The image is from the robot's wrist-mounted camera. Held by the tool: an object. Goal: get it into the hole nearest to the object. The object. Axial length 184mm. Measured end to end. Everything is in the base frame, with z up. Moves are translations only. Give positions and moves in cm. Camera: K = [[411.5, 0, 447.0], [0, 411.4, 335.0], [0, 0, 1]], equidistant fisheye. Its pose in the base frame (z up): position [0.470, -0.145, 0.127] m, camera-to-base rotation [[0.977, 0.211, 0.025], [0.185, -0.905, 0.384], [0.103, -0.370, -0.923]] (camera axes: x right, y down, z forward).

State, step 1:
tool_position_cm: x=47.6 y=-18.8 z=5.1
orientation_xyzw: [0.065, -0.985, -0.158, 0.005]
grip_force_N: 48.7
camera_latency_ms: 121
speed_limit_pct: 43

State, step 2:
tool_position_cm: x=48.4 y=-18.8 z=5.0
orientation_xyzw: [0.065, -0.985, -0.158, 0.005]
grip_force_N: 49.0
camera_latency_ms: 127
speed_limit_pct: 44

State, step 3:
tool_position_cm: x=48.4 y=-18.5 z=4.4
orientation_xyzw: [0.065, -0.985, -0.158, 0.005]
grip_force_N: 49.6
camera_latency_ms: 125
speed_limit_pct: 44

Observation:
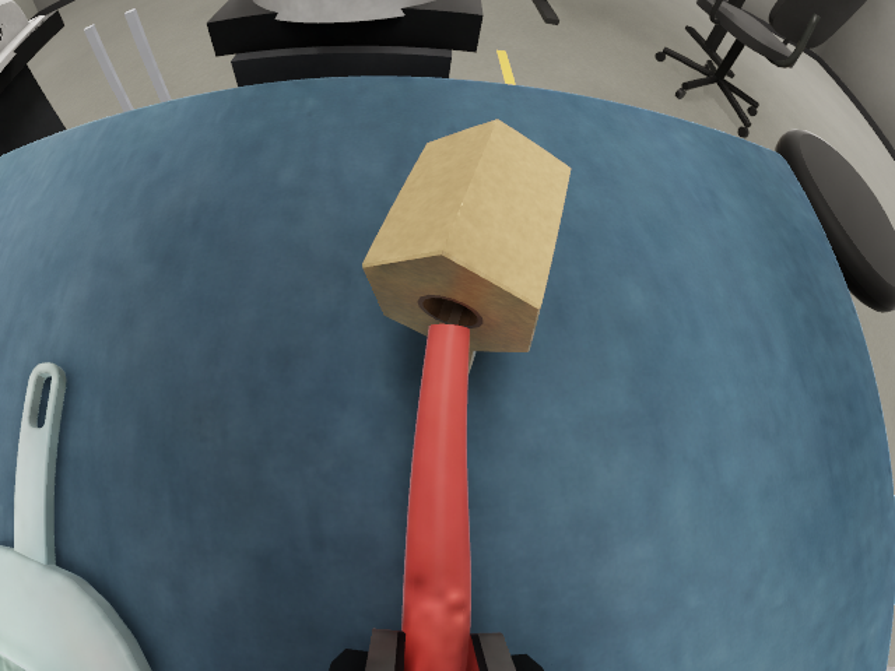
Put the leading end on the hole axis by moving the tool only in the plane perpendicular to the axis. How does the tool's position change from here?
x=-0.1 y=0.0 z=0.0
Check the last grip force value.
49.6 N
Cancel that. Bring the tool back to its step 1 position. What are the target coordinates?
x=47.6 y=-18.8 z=5.1
